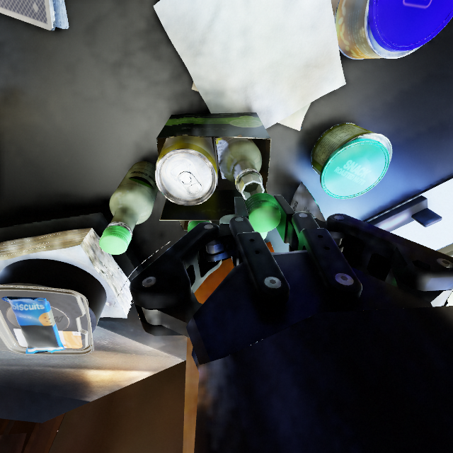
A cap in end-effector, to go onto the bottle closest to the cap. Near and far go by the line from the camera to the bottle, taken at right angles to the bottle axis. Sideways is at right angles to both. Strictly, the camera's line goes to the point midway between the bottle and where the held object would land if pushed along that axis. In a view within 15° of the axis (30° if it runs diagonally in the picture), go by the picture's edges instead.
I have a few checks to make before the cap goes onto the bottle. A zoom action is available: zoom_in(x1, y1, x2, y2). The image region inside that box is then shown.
zoom_in(190, 140, 290, 240)
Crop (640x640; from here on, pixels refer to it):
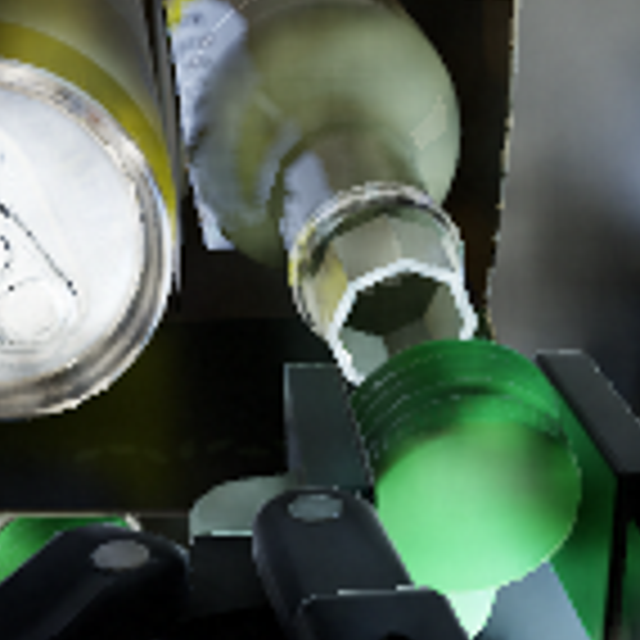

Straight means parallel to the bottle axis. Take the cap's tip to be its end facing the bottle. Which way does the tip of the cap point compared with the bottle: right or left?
Right

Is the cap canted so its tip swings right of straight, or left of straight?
Right

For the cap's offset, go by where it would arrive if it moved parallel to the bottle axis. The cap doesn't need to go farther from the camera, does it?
Yes, it does.

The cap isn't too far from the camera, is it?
No, it isn't.

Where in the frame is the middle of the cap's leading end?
(443, 423)

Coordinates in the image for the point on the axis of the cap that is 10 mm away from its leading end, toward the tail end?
(458, 475)

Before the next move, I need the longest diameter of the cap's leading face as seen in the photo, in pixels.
217

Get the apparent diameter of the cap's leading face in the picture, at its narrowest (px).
170

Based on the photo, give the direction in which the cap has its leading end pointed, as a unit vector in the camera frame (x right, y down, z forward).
[-0.05, -0.66, 0.75]

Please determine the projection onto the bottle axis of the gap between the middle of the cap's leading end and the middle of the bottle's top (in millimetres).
27.4

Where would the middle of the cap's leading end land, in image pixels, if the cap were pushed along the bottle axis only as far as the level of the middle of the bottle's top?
(398, 314)

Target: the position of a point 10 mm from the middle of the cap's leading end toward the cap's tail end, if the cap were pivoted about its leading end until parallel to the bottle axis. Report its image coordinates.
(463, 470)

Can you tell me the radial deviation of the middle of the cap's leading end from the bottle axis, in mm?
2.5
